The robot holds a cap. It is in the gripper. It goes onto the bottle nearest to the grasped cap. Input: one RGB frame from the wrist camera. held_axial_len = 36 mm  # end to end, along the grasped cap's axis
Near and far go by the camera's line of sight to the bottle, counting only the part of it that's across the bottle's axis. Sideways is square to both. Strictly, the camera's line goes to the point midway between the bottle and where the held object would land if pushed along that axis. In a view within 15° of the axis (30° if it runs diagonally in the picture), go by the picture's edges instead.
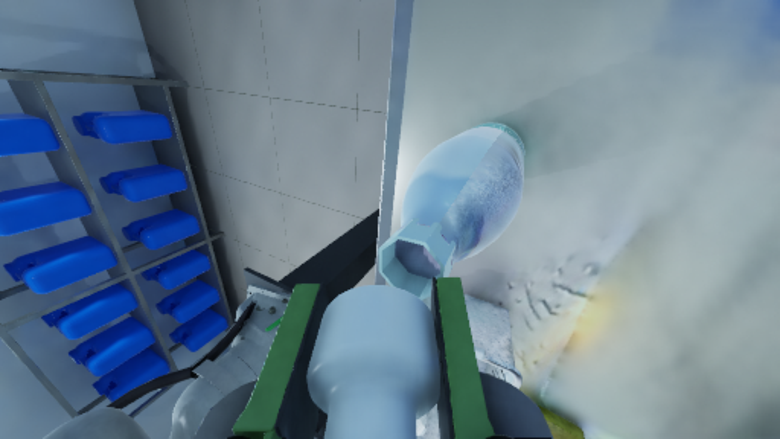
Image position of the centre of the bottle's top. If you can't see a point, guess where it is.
(409, 269)
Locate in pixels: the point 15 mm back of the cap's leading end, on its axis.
(375, 371)
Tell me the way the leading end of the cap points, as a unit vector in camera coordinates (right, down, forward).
[0.02, -0.46, 0.89]
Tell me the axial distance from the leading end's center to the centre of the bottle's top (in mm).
27
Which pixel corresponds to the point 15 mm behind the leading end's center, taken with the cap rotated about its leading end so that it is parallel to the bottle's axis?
(352, 364)
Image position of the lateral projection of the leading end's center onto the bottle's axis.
(376, 315)
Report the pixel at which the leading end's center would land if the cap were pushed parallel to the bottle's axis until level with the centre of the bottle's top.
(410, 277)
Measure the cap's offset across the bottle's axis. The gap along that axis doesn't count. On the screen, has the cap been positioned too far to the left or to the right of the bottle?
It has been positioned too far to the right.
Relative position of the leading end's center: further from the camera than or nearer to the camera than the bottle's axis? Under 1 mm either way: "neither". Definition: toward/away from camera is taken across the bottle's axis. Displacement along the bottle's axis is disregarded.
Further
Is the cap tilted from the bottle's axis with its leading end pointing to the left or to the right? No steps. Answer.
Left
